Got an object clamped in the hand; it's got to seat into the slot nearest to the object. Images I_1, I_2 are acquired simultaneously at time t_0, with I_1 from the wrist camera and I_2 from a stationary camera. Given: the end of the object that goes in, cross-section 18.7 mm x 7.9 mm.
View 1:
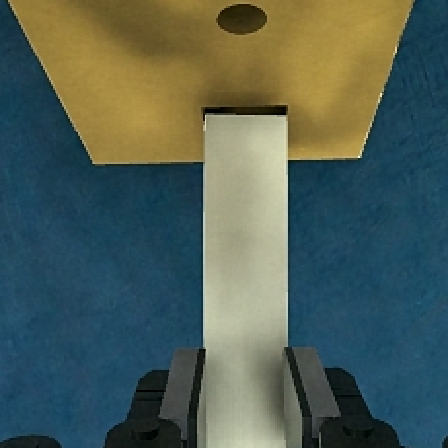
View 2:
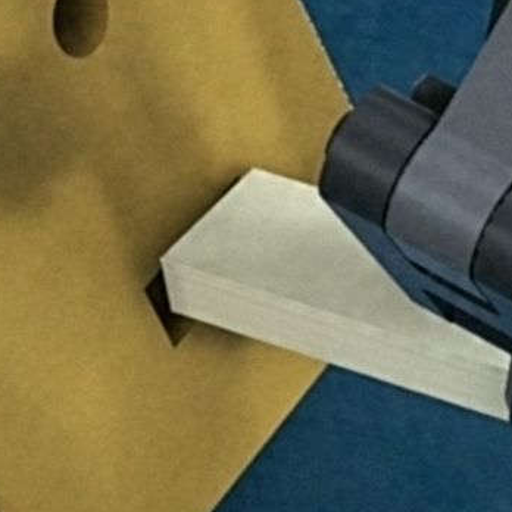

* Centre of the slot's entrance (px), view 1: (244, 116)
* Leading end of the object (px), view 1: (244, 119)
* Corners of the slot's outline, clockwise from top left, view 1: (200, 107), (287, 105), (286, 124), (203, 126)
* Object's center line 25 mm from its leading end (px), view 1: (244, 226)
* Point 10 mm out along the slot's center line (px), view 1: (244, 154)
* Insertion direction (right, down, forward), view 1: [0.00, -0.96, 0.27]
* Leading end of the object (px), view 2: (212, 239)
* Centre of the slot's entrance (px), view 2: (206, 261)
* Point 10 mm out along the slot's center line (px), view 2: (270, 270)
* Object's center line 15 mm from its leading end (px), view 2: (316, 271)
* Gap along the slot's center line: 3.0 mm
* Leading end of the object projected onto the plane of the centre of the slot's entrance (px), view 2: (193, 236)
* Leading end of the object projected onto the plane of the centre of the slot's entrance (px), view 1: (244, 108)
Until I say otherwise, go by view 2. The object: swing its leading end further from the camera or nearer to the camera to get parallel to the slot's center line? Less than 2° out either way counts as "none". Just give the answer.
Further
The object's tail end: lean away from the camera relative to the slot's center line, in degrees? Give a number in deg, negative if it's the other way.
7.7
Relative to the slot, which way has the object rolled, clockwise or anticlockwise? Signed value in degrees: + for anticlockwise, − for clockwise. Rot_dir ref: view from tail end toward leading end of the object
-7.0
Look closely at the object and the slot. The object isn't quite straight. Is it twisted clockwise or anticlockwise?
clockwise
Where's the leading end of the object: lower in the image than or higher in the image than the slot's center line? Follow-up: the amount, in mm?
Higher, 2.8 mm
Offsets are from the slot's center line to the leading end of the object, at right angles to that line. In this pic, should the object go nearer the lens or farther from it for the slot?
Farther
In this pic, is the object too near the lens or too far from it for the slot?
Too near
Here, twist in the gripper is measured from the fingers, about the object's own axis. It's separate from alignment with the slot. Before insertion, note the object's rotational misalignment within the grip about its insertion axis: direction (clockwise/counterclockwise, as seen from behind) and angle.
Clockwise, 5.5°
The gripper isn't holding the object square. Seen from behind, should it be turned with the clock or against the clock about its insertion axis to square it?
It should be turned against the clock.
